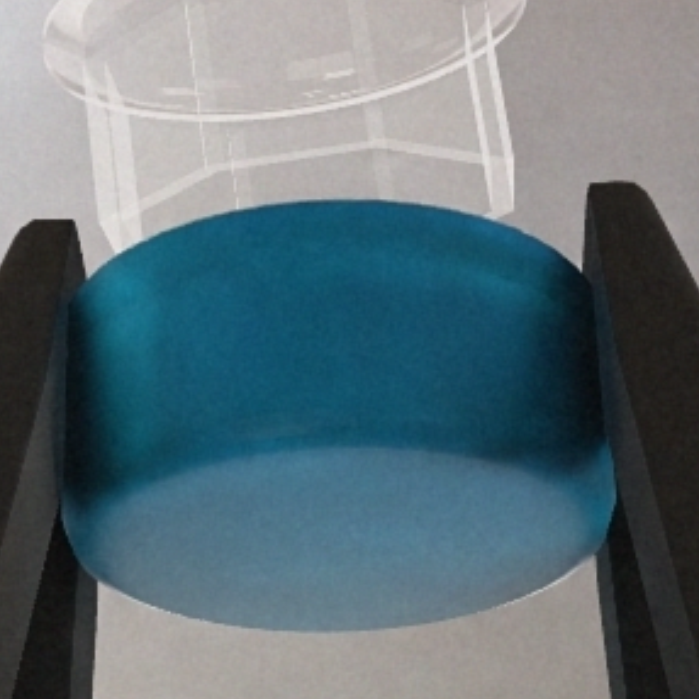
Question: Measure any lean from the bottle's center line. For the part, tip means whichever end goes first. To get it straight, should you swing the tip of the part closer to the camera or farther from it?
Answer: closer
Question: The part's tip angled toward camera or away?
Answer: away
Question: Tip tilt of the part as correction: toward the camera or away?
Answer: As correction, the tip should be tilted 11° toward the camera.
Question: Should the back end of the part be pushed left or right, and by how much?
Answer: Right, 5°
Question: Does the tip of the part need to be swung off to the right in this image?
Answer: No.
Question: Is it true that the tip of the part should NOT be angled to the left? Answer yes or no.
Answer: no
